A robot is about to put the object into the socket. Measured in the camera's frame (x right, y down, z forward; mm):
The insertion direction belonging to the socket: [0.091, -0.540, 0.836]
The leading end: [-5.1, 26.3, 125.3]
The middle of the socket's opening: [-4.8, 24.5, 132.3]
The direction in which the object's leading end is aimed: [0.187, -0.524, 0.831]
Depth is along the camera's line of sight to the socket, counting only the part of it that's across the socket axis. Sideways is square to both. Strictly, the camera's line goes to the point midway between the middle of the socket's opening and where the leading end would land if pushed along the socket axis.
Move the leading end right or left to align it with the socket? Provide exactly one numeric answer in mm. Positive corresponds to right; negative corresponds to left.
0.0

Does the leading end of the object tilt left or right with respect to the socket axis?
Right

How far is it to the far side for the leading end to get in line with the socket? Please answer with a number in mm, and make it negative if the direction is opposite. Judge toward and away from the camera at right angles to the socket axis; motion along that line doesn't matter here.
2.4
